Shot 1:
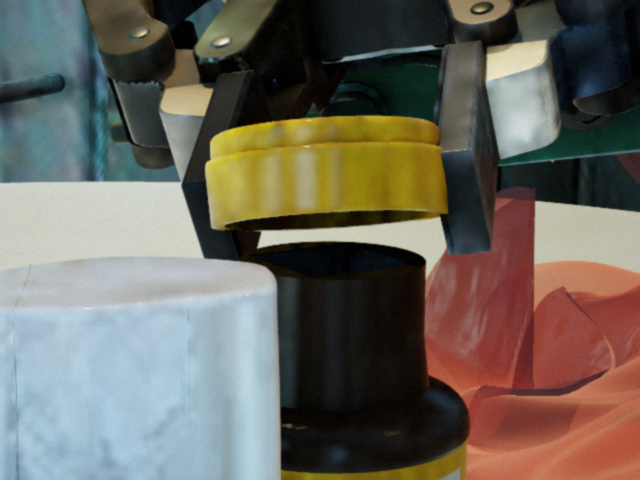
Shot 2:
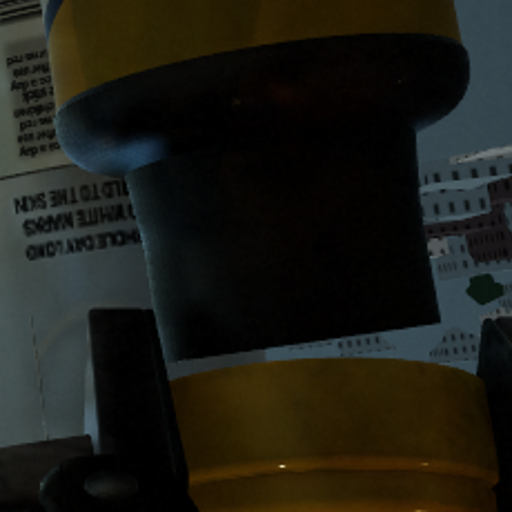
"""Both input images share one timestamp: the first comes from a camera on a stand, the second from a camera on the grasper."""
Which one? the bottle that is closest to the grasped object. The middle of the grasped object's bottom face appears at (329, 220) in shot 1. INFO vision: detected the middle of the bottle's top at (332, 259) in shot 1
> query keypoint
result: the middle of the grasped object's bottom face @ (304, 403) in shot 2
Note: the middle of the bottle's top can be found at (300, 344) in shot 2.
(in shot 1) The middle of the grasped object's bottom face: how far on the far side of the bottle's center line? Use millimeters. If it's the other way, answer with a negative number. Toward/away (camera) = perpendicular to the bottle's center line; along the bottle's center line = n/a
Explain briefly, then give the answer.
Leading end at (329, 220), bottle at (332, 259)
Gap along the axis ≈ 6.5 mm
Pushed straight on, it lands at (329, 258)
Its miss has a component of 0.3 px further from the camera
Scale that way ≈ 1.25 px/mm
Offset = 0.3 / 1.25 = 0.2 mm
=> +0.2
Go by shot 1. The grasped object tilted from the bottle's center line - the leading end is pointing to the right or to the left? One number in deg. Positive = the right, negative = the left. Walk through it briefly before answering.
Leading end at (329, 220)
10 mm back along its center line: (326, 161)
If it were straight, that would be at (329, 162)
The difference has a component of 3.8 px to the left
At about 5.96 px/mm, that's 3.8 / 5.96 = 0.6 mm
Its tail end leans asin(0.6 / 10) = 3° that way, so its leading end points to the right
=> +3
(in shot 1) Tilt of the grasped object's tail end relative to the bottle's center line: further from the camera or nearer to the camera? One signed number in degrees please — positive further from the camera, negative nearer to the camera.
+15
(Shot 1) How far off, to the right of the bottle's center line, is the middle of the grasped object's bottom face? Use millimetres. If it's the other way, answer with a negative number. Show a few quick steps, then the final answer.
Leading end at (329, 220), bottle at (332, 259)
Gap along the axis ≈ 6.5 mm
Pushed straight on, it lands at (329, 258)
Its miss has a component of 3.3 px to the left
Scale that way ≈ 5.92 px/mm
Offset = 3.3 / 5.92 = 0.6 mm
=> -0.6
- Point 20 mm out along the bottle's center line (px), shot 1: (333, 141)
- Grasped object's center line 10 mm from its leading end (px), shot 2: (312, 494)
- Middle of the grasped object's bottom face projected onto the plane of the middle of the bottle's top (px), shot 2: (295, 345)
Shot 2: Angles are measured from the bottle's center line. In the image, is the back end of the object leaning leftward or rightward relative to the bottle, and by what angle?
Leftward, 4°
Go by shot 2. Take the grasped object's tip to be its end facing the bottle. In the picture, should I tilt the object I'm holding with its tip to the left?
Yes
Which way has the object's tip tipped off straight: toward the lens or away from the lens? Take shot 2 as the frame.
Away from the lens, by 15°.
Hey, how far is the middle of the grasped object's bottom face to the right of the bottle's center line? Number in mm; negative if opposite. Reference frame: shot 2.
-0.6
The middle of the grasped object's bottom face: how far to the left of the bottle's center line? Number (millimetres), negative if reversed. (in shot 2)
+0.6
